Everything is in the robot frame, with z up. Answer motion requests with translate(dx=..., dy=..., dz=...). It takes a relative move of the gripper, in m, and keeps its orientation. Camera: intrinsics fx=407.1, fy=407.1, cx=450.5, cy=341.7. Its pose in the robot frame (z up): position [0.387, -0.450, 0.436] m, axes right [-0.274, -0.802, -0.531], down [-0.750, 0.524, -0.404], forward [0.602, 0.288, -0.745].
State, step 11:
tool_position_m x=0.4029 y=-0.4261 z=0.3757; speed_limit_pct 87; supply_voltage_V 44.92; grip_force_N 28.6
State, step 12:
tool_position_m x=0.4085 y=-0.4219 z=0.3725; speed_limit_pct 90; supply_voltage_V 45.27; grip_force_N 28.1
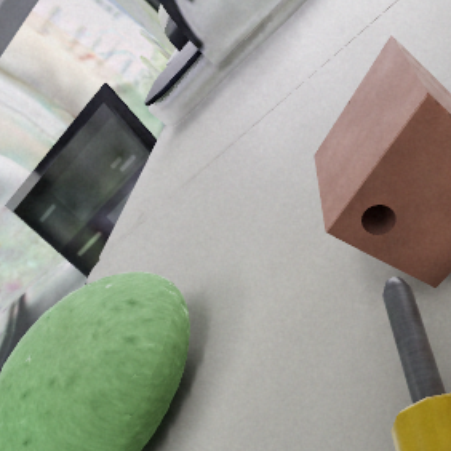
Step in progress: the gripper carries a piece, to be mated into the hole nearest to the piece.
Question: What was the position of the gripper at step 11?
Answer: x=0.4029 y=-0.4261 z=0.3757
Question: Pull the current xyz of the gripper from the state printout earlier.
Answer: x=0.4085 y=-0.4219 z=0.3725
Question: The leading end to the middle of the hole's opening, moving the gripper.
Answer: translate(dx=0.0212, dy=-0.0005, dz=-0.0002)
